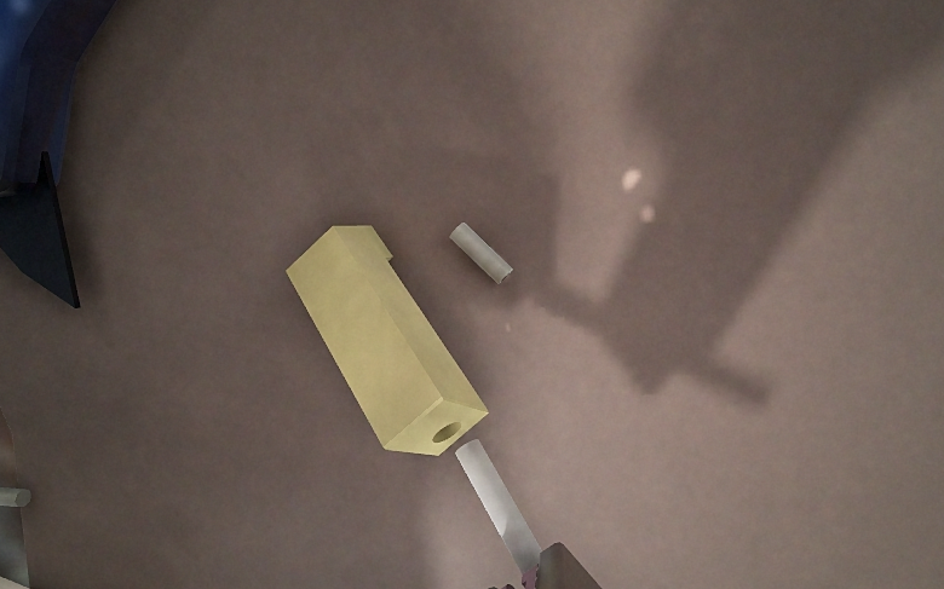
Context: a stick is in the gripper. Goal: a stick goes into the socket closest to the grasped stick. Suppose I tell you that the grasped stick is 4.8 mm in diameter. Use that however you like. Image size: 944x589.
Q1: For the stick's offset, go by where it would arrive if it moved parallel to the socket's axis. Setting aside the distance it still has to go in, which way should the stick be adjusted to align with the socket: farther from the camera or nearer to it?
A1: Nearer
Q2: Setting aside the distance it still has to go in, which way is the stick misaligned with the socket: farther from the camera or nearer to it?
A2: Farther
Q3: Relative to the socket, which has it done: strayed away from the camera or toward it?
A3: away
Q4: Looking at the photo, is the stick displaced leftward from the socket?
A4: No
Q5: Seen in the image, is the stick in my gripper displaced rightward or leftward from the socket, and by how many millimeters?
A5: Rightward, 1.6 mm
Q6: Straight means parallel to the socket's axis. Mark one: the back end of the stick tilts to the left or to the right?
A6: left
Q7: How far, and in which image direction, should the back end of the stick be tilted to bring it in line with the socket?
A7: 2.9° to the right
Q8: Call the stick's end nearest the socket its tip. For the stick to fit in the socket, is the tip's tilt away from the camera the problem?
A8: No
